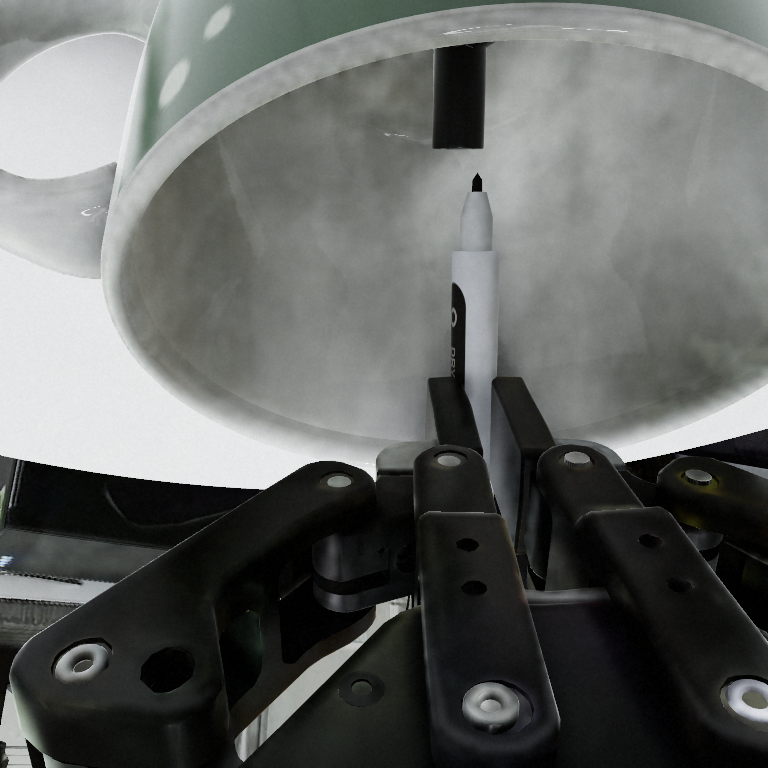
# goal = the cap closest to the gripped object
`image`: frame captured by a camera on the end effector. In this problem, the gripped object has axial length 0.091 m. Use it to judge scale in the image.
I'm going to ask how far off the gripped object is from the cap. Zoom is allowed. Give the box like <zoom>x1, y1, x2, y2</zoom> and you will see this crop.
<zoom>390, 120, 580, 310</zoom>
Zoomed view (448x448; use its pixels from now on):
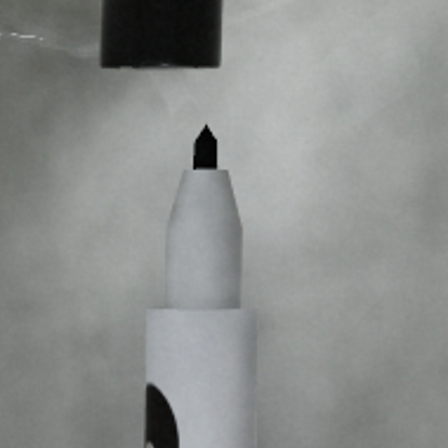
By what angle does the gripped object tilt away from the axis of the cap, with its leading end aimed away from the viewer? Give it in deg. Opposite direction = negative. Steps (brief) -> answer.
If it were straight, the gripped object would be seen about 91° from end-on
It's seen about 86° from end-on
Its rear end leans 91 - 86 = 5° toward the viewer, so its leading end points away from the viewer
=> 5
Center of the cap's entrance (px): [160, 68]
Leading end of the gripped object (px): [206, 123]
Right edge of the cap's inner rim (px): [205, 68]
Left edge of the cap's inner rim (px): [115, 68]
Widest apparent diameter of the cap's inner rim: 89 px
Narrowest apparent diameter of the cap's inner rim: 2 px
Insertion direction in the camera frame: [0.00, -0.96, -0.27]
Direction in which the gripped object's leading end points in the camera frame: [0.00, -0.98, -0.19]
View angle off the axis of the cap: 89 degrees
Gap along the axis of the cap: 4.5 mm
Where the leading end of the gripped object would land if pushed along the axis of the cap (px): [207, 70]
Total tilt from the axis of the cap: 5 degrees
